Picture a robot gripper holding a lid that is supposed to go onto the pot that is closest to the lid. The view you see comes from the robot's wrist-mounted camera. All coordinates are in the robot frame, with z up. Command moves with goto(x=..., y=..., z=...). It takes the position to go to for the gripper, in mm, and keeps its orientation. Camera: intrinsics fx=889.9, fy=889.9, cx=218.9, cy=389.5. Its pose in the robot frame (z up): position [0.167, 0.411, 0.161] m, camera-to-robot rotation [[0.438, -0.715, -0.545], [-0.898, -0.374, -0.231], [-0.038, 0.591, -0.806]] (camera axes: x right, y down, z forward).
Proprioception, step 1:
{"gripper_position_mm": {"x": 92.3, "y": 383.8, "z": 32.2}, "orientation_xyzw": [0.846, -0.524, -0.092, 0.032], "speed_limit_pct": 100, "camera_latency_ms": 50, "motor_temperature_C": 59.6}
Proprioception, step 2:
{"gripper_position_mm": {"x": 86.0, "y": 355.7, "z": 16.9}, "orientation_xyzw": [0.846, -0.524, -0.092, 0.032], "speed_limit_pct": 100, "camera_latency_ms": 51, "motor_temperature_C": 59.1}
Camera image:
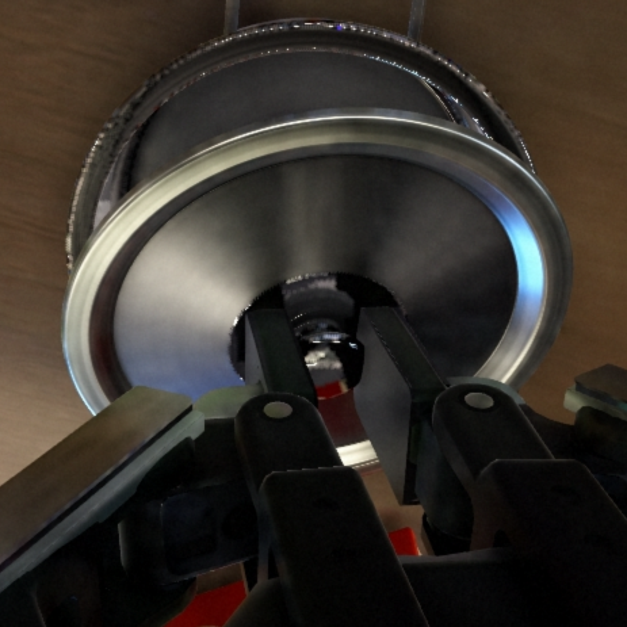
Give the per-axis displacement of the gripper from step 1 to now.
{"x": -6.3, "y": -28.1, "z": -15.3}
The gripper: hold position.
goto(x=86.0, y=355.7, z=16.9)
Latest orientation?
[0.846, -0.524, -0.092, 0.032]
